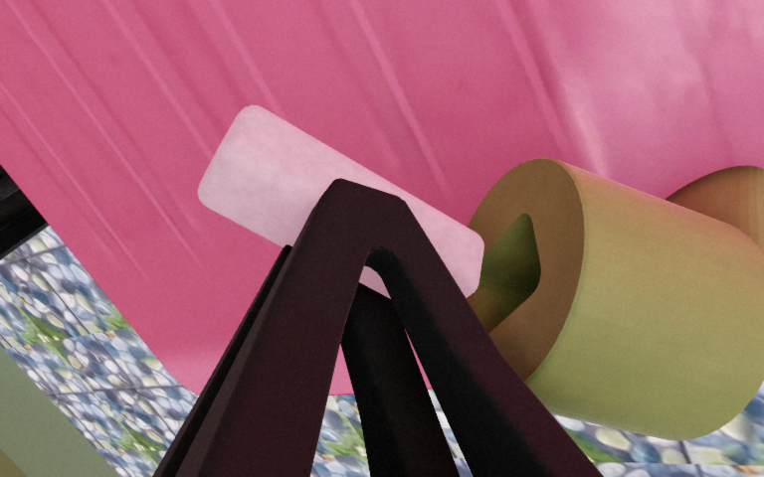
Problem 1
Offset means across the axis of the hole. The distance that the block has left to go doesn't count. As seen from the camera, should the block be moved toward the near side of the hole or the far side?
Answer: far
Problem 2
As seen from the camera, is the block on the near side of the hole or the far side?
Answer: near
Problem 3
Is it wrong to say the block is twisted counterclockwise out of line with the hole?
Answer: Yes
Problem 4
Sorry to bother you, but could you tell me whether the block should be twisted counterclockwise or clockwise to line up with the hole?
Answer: Counterclockwise
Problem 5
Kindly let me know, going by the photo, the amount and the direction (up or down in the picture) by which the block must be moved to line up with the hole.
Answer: Up, 4.1 mm
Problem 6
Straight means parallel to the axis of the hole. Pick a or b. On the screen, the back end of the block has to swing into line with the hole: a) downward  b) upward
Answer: a
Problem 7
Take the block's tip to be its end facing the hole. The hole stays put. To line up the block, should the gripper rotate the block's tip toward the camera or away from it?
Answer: Rotate the tip 3° away from the camera.
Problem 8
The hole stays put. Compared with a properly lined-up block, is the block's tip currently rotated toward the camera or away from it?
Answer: The tip is rotated 3° toward the camera.
